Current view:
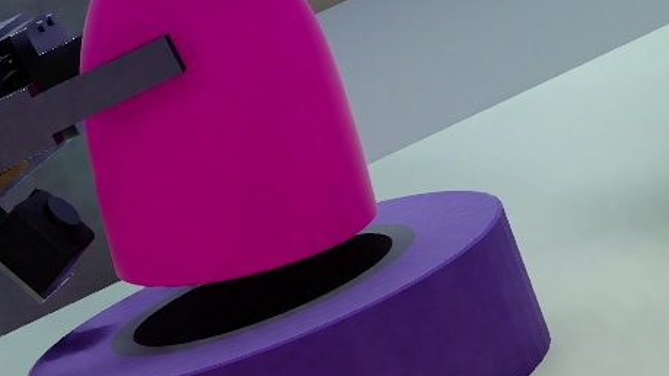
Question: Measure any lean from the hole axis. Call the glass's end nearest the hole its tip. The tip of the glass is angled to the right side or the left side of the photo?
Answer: It is angled to the left side.
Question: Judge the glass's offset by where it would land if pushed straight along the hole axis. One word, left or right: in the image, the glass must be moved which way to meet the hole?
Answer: left
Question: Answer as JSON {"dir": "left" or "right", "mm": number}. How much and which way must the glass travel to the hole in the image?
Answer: {"dir": "left", "mm": 1}
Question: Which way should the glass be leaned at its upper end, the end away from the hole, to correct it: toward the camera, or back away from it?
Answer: Back away from it
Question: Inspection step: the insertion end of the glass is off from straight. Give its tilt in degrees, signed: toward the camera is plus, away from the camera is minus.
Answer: -3°
